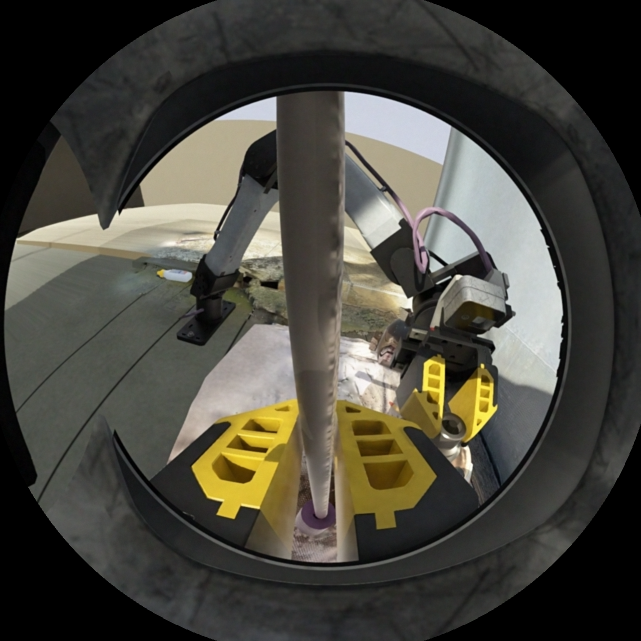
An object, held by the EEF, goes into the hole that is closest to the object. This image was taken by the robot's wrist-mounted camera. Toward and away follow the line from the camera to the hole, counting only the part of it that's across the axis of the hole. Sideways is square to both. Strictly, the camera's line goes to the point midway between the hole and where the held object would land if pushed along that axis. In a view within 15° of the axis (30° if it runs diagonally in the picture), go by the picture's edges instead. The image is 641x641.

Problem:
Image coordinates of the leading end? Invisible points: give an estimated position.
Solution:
(321, 513)
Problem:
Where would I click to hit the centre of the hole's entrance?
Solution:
(318, 513)
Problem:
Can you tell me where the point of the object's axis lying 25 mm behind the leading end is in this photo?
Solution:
(321, 509)
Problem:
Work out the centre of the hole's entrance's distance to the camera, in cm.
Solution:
25.9 cm
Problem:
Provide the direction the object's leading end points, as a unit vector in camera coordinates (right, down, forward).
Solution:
[0.00, 0.84, 0.54]
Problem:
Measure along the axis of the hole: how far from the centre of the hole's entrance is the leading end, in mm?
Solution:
Hard to tell from this far: probably 0 to 9 mm. A closer look would settle it.
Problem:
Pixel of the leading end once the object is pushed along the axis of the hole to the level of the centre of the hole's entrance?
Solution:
(320, 513)
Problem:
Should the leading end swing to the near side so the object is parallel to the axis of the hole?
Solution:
Yes
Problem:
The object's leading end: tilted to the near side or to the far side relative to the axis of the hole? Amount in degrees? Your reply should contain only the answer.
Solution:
12.3° to the far side
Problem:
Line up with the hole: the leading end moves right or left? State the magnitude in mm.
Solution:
1.5 mm left
